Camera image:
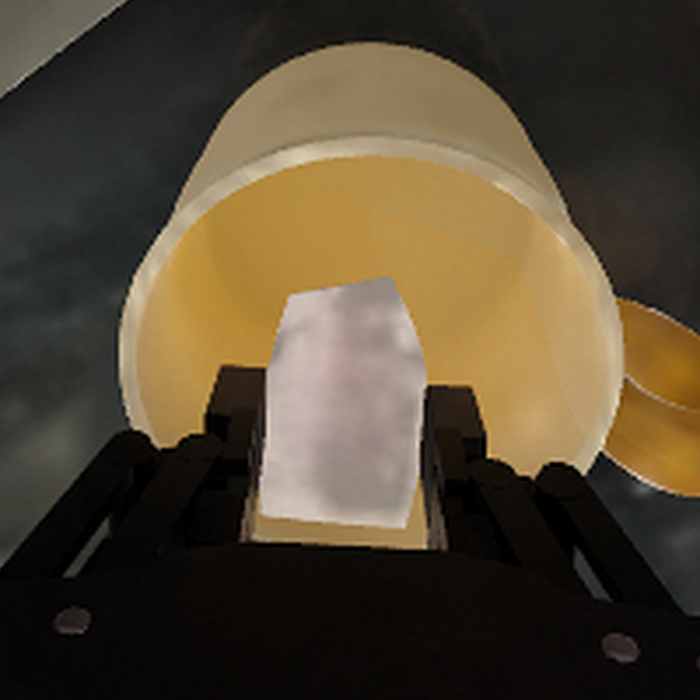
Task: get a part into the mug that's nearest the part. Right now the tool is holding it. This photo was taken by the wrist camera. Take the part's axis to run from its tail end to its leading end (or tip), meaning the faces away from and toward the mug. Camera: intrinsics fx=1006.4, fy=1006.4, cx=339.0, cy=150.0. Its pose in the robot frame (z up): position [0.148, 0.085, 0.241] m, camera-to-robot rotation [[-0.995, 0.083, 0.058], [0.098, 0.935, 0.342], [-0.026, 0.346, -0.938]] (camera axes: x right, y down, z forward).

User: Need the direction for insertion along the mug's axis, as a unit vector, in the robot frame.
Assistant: [0.00, 0.00, -1.00]

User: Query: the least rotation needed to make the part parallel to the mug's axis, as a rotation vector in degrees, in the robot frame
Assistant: [9, -1, 0]

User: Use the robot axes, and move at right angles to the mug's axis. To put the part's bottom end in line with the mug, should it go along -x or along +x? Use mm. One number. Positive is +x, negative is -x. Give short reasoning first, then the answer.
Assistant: Move right ≈ 3.8 mm, along [-0.99, 0.10, 0.00]
Move to the far side ≈ 1.5 mm, along [0.10, 0.99, 0.00]
x: 3.8 × -0.99 + 1.5 × 0.1 = -3.6 mm
=> -3.6

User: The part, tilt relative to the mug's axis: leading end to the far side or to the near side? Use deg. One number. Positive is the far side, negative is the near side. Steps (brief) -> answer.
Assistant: If it were straight, the part would be seen about 33° from end-on
It's seen about 42° from end-on
Its tail end leans 42 - 33 = 9° to the far side, so its leading end points to the near side
=> -9

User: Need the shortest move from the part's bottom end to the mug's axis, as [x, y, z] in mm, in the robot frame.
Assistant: [-3.6, 1.9, 0.0]

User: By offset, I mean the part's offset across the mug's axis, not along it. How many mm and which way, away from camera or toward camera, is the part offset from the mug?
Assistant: 1.5 mm toward the camera.
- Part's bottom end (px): (348, 383)
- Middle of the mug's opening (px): (369, 378)
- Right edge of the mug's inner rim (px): (609, 382)
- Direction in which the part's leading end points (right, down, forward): [0.03, -0.48, 0.87]
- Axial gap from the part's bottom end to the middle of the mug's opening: 4.0 mm
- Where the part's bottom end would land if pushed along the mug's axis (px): (349, 370)
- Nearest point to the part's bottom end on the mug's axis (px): (369, 390)
